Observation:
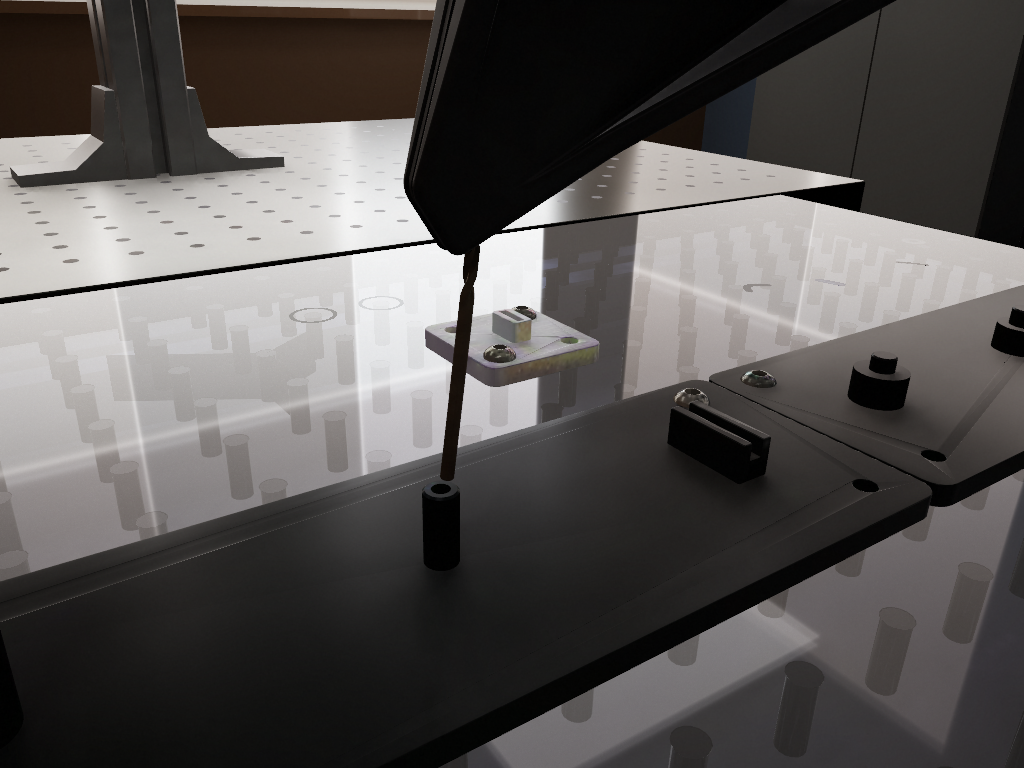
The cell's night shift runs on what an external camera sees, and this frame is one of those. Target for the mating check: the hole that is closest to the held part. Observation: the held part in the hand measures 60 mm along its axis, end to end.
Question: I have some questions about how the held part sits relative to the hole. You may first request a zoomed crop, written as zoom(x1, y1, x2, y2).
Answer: zoom(330, 300, 580, 550)
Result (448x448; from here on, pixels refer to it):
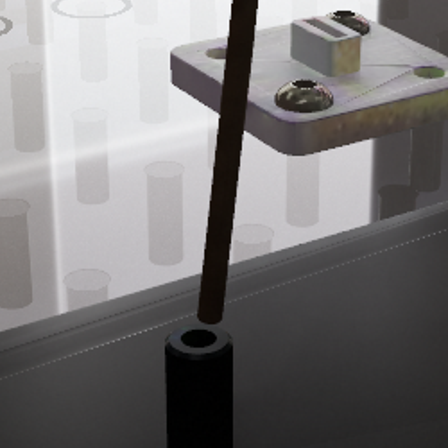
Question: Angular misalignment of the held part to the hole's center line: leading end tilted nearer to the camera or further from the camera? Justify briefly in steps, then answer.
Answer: If it were straight, the held part would be seen about 60° from end-on
It's seen about 67° from end-on
Its top leans 67 - 60 = 7° further from the camera, so its leading end points nearer to the camera
So: nearer
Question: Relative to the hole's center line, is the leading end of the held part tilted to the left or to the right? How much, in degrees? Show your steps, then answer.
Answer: Leading end at (209, 319)
20 mm back along its center line: (233, 108)
If it were straight, that would be at (207, 116)
The difference has a component of 26.3 px to the right
At about 11.62 px/mm, that's 26.3 / 11.62 = 2.3 mm
Its top leans asin(2.3 / 20) = 7° that way, so its leading end points to the left
So: 7° left
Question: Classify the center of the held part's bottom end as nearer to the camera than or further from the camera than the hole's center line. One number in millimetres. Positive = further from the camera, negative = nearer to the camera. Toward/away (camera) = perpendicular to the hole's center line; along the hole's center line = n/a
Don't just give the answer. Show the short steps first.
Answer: Leading end at (209, 319), hole at (198, 338)
Gap along the axis ≈ 4.9 mm
Pushed straight in, it lands at (209, 366)
Its miss has a component of 27.7 px nearer to the camera
Scale that way ≈ 5.6 px/mm
Offset = 27.7 / 5.6 = 4.9 mm
So: -4.9
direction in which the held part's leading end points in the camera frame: [-0.13, 0.95, 0.28]
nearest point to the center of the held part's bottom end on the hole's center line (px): (198, 293)
